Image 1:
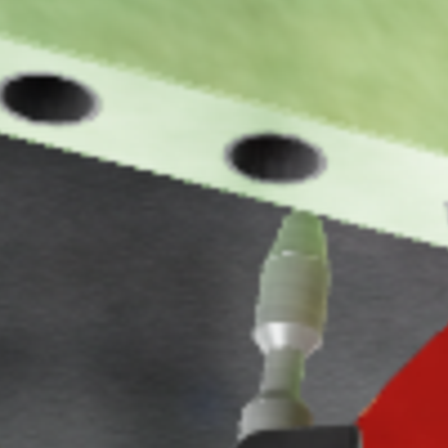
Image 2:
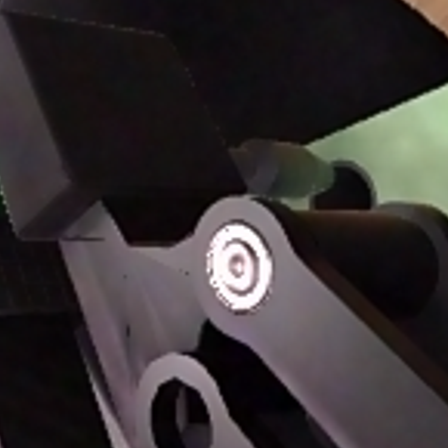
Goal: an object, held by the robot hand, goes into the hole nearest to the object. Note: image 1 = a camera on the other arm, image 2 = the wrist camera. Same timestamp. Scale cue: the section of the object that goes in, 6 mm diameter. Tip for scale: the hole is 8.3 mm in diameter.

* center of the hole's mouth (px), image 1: [274, 158]
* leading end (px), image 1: [303, 217]
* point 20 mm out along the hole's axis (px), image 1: [246, 361]
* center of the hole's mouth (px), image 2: [342, 202]
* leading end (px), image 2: [324, 175]
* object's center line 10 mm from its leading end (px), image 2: [265, 168]
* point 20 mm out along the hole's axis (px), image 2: [223, 188]
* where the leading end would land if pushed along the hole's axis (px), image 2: [358, 180]
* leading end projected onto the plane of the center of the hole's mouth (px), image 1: [311, 158]

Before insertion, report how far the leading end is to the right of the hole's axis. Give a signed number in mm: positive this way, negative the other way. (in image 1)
3

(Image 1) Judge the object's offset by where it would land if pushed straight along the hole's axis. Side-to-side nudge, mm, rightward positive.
-3 mm

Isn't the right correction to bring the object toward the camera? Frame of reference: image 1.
No

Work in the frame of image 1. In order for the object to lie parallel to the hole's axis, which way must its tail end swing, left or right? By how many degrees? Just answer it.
0°

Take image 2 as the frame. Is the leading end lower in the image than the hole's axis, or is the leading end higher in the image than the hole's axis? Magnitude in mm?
3 mm higher
